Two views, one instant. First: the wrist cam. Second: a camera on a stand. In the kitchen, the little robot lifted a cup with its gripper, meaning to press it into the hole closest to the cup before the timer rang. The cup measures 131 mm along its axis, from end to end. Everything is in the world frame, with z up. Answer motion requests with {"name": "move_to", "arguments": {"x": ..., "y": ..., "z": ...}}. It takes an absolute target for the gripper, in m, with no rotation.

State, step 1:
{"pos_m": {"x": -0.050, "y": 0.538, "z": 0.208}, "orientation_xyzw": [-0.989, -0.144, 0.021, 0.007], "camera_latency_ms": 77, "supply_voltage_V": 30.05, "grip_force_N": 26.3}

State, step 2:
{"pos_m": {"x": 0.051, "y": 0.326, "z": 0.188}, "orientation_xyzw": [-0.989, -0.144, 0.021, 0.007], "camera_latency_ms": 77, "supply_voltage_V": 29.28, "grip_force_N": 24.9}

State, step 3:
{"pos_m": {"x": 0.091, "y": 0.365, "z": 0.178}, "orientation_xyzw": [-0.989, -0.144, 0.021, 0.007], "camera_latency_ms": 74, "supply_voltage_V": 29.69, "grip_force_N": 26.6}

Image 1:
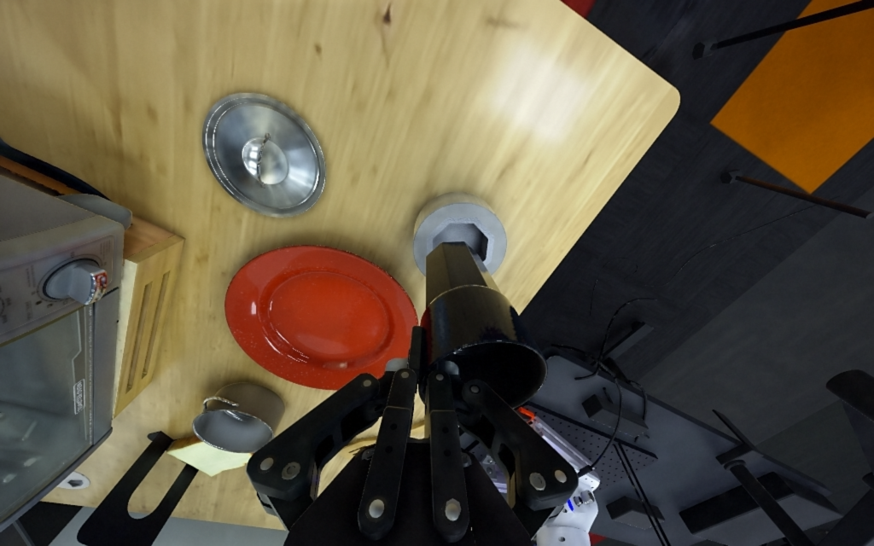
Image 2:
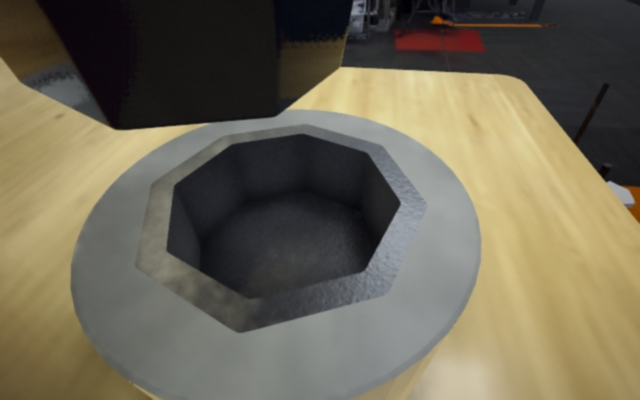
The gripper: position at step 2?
{"x": 0.051, "y": 0.326, "z": 0.188}

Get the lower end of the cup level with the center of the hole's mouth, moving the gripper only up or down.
{"name": "move_to", "arguments": {"x": 0.091, "y": 0.365, "z": 0.140}}

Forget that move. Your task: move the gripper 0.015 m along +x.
{"name": "move_to", "arguments": {"x": 0.106, "y": 0.365, "z": 0.178}}
